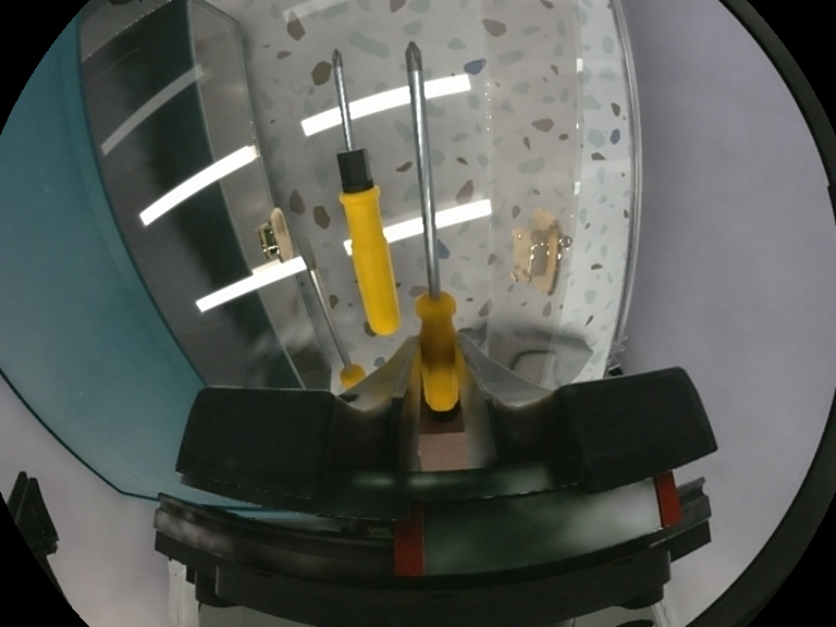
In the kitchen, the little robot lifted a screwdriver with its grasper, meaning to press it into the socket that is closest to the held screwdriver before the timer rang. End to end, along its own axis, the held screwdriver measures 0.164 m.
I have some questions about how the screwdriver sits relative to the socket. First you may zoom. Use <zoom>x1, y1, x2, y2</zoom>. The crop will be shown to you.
<zoom>360, 320, 510, 470</zoom>
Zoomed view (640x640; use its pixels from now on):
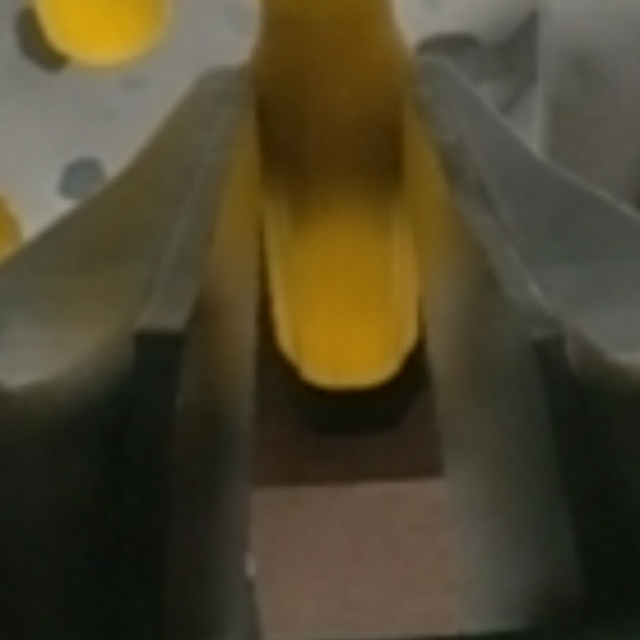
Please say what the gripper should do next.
Shift the screwdriver 3 mm toward the viewer. Then guide it straight in.
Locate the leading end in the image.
(348, 340)
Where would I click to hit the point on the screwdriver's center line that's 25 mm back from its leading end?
(340, 211)
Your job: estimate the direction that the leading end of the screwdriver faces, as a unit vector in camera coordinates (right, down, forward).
[0.09, 0.80, 0.60]
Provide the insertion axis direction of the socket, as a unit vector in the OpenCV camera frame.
[0.07, 0.80, 0.59]
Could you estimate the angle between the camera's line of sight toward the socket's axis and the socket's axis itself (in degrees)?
36
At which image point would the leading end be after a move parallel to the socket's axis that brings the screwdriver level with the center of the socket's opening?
(349, 363)
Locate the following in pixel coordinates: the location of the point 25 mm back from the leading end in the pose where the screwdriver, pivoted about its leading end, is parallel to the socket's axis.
(344, 210)
